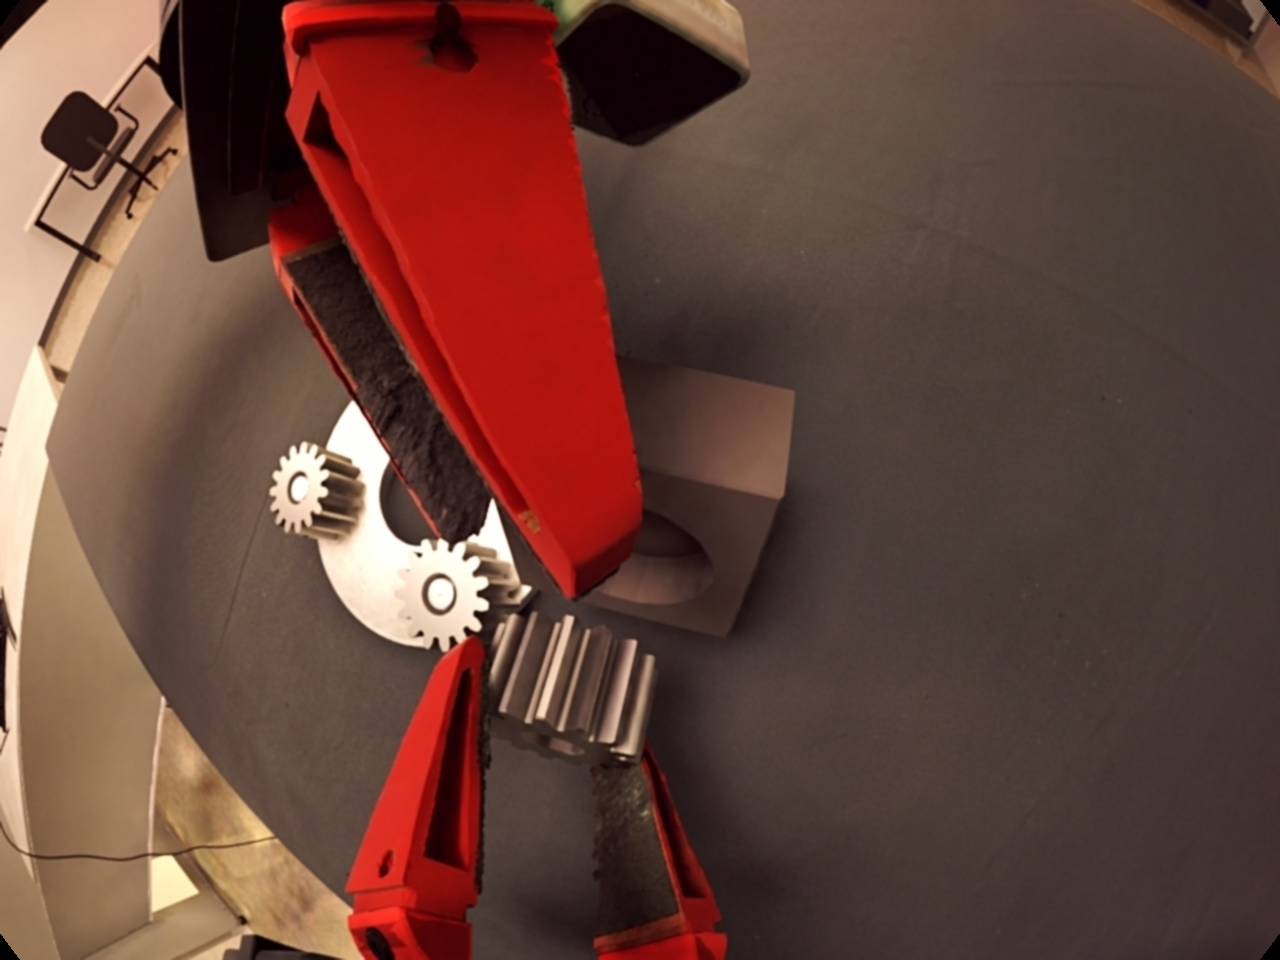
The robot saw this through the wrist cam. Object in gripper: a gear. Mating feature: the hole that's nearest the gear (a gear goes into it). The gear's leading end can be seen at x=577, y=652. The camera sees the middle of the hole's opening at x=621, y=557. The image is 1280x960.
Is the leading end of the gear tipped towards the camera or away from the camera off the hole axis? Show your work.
If it were straight, the gear would be seen about 71° from end-on
It's seen about 68° from end-on
Its rear end leans 71 - 68 = 3° towards the camera, so its leading end points away from the camera
So: Away
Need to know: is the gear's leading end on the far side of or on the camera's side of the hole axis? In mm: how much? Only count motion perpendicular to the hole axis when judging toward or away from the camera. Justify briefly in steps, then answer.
Leading end at x=577, y=652, hole at x=621, y=557
Gap along the axis ≈ 19.6 mm
Pushed straight in, it lands at x=600, y=588
Its miss has a component of 36.5 px away from the camera
Scale that way ≈ 1.8 px/mm
Offset = 36.5 / 1.8 = 20.3 mm
So: 20.3 mm to the far side
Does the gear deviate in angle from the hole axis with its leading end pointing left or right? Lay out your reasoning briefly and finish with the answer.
Leading end at x=577, y=652
20 mm back along its center line: x=557, y=724
If it were straight, that would be at x=552, y=723
The difference has a component of 4.9 px right
At about 4.16 px/mm, that's 4.9 / 4.16 = 1.2 mm
Its rear end leans asin(1.2 / 20) = 3° that way, so its leading end points left
So: Left
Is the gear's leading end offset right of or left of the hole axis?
Left
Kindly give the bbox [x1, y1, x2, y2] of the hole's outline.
[534, 496, 712, 604]
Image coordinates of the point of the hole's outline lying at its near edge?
x=640, y=505
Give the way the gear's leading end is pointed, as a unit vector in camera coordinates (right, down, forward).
[0.19, -0.72, 0.66]
